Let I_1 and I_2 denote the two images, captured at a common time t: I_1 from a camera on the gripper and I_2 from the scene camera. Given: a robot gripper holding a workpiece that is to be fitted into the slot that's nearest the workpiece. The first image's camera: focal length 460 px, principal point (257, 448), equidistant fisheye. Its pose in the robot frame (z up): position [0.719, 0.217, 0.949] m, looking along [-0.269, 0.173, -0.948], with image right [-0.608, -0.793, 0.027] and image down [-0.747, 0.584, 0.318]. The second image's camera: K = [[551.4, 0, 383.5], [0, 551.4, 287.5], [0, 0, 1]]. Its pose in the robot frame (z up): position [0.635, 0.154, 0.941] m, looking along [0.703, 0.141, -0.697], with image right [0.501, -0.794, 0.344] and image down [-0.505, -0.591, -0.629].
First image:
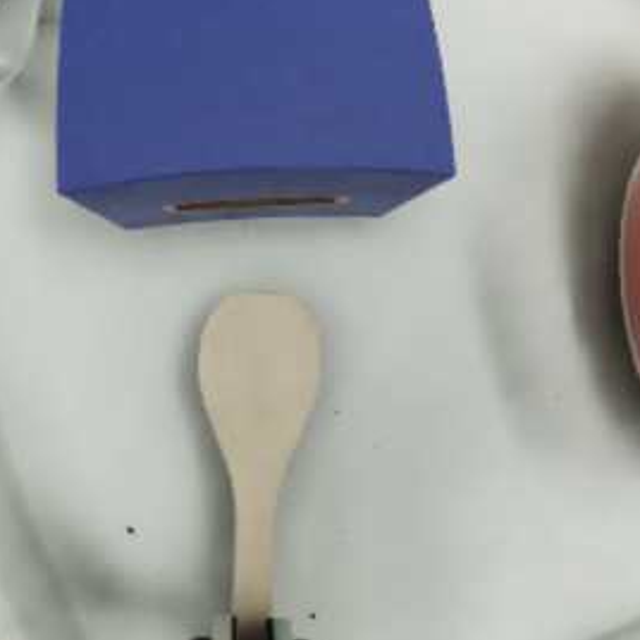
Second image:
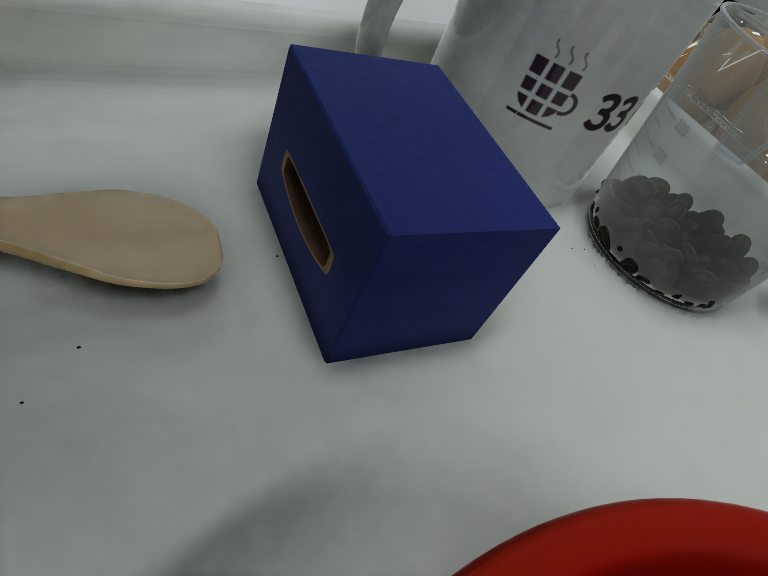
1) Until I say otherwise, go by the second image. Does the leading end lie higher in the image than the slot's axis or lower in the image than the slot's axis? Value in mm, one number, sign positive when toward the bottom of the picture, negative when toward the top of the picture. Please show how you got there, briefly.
Leading end at (221, 248), slot at (303, 213)
Gap along the axis ≈ 19.7 mm
Pushed straight in, it lands at (293, 245)
Its miss has a component of 31.6 px toward the bottom of the picture
Scale that way ≈ 3.77 px/mm
Offset = 31.6 / 3.77 = 8.4 mm
So: 8.4

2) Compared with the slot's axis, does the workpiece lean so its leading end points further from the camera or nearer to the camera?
further

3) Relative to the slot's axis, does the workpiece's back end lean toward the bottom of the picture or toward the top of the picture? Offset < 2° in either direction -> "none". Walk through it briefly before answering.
Leading end at (221, 248)
30 mm back along its center line: (89, 233)
If it were straight, that would be at (89, 255)
The difference has a component of 21.3 px toward the top of the picture
At about 4.43 px/mm, that's 21.3 / 4.43 = 4.8 mm
Its back end leans asin(4.8 / 30) = 9° that way, so its leading end points toward the bottom of the picture
So: up

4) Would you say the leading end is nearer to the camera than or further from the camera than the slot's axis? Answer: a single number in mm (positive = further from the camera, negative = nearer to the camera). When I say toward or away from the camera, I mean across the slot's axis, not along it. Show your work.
The second image: leading end at (221, 248), slot at (303, 213)
The first image: leading end at (262, 291), slot at (257, 203)
Let g be the gap along the axis, d the offset away from the second image's camera, and s the offset downward in the second image
s ≈ 8.4 mm
In the second image it looks 21.2 mm out along the axis: 0.92 g + 0.38 d - 0.01 s = 21.2
In the first image it looks 0.0 mm across the axis (right is positive): -0.72 d + 0.7 s = 0.0
Solving: g = 19.8 mm, d = 8.2 mm
So: 8.2

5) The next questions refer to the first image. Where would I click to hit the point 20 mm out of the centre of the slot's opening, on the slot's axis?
(262, 291)

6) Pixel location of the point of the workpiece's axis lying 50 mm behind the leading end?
(256, 491)

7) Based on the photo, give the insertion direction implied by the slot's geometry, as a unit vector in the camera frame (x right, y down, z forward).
[-0.06, -0.95, -0.32]

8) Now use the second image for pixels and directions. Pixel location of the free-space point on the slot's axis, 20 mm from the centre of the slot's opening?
(226, 214)

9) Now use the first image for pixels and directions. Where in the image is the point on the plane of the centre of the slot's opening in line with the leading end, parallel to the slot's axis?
(257, 212)

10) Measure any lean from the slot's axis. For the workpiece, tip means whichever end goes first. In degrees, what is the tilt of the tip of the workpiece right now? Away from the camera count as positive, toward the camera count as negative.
+8°

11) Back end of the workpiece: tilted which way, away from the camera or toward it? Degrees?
Toward the camera, 8°

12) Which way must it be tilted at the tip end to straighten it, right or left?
left
